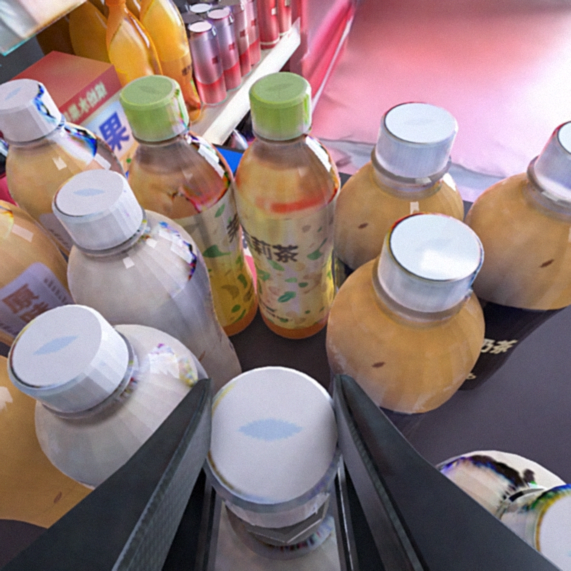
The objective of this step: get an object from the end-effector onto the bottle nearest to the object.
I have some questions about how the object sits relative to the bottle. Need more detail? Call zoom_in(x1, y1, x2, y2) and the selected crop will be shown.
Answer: zoom_in(90, 270, 380, 560)
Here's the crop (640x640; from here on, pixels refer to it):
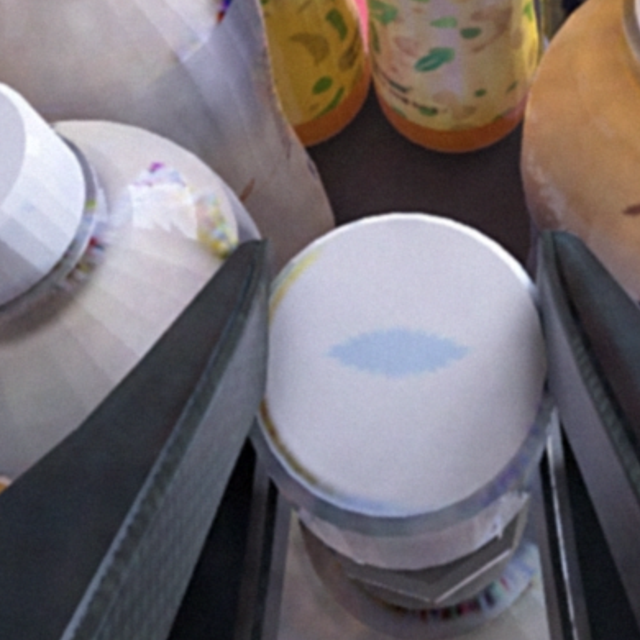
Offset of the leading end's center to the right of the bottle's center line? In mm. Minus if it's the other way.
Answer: -1.1
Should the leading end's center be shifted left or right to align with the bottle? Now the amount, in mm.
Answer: 1.1 mm right
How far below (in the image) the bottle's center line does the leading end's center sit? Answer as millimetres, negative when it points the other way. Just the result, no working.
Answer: -5.0
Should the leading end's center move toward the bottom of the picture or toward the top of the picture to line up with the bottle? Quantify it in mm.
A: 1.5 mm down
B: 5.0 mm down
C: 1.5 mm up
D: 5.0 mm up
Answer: B
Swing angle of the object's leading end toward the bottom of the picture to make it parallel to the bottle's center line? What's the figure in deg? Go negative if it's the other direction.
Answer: -5
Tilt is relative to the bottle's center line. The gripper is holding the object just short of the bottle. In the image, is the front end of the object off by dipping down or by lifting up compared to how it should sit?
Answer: down
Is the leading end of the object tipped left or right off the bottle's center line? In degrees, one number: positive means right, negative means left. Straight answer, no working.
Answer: 1
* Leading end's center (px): (408, 409)
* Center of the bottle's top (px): (420, 466)
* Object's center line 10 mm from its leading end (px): (403, 380)
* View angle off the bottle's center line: 8 degrees
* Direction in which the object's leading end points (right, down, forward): [0.04, 0.63, 0.78]
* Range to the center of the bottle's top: 11.2 cm
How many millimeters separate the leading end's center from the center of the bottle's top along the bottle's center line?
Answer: Can't tell exactly when looking along the axis: probably 0 to 11 mm. A look from the side would help.
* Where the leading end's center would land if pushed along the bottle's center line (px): (411, 419)
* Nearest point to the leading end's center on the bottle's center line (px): (418, 458)
